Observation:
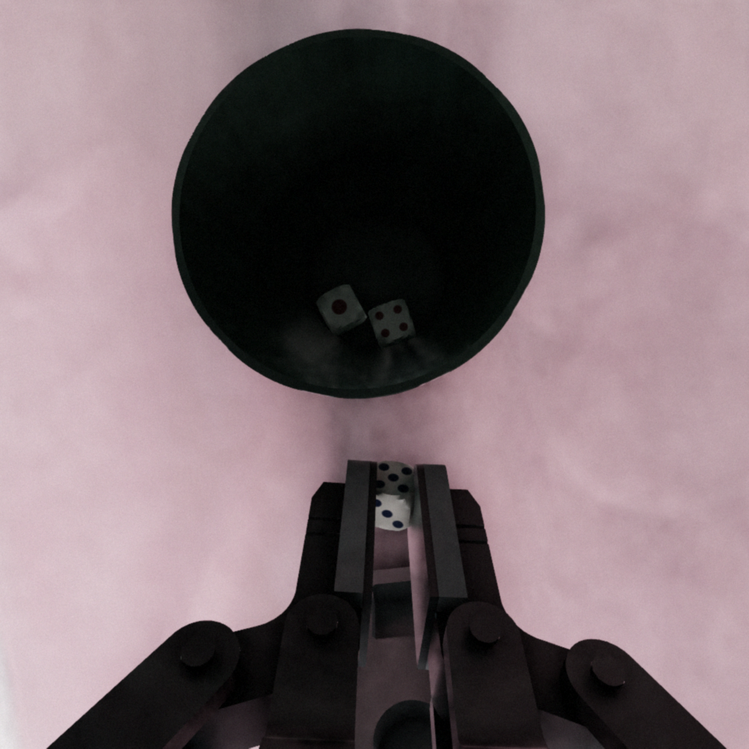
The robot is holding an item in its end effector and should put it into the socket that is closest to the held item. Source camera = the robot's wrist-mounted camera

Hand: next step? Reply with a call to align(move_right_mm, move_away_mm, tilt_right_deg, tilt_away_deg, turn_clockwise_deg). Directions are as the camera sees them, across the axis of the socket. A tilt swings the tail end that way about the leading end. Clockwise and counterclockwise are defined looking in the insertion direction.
align(-0.6, -1.7, -11, 5, -12)
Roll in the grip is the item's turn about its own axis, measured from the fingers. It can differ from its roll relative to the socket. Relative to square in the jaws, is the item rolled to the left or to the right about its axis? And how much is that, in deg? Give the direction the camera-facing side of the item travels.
Left, 10°
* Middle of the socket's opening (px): x=403, y=607
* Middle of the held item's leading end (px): x=389, y=512
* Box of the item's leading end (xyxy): [360, 490, 416, 535]
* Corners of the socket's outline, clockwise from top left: x=371, y=584, x=431, y=578, x=438, y=633, x=372, y=639
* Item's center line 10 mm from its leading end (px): x=392, y=482
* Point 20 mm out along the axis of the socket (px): x=394, y=555
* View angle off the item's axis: 42°
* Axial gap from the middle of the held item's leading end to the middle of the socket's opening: 33 mm
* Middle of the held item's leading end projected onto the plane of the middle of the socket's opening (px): x=404, y=601
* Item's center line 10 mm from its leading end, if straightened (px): x=384, y=480
